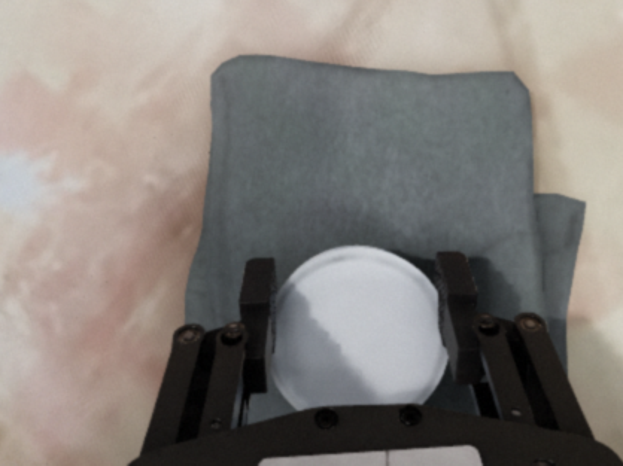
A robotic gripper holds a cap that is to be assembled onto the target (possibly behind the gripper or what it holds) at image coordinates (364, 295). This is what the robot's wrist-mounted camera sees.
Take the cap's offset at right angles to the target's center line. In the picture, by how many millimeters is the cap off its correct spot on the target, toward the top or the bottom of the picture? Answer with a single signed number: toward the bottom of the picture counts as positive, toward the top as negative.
+5 mm

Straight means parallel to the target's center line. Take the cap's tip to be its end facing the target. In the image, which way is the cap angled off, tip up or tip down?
Tip down

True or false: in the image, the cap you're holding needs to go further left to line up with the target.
True

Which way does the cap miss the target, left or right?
right

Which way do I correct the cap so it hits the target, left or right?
left

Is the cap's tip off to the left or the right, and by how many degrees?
The left, 15°

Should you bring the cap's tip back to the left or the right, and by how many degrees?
The right, 15°

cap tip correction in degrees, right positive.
15
